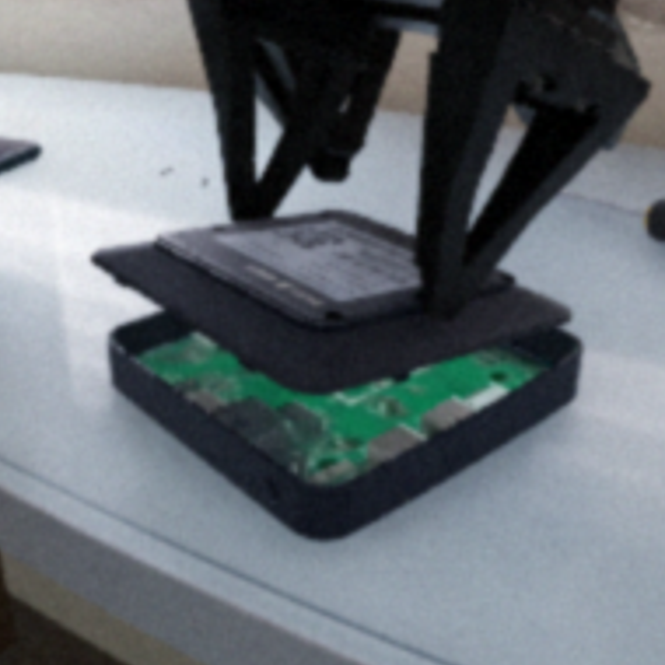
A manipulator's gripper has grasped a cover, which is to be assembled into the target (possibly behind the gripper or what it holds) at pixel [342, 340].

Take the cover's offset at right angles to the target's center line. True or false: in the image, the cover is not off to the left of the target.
False
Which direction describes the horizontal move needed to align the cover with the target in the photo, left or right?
Right
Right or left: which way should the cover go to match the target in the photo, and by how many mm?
Right, 4.1 mm
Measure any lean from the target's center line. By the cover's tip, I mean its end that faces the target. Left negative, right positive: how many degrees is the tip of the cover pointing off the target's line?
-7°
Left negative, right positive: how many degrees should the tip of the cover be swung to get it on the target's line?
7°
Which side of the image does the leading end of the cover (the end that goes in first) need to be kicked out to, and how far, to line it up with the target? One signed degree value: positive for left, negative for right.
-7°
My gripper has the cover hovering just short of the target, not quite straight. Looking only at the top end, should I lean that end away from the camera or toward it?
Toward the camera.
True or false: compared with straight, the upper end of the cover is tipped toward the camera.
False
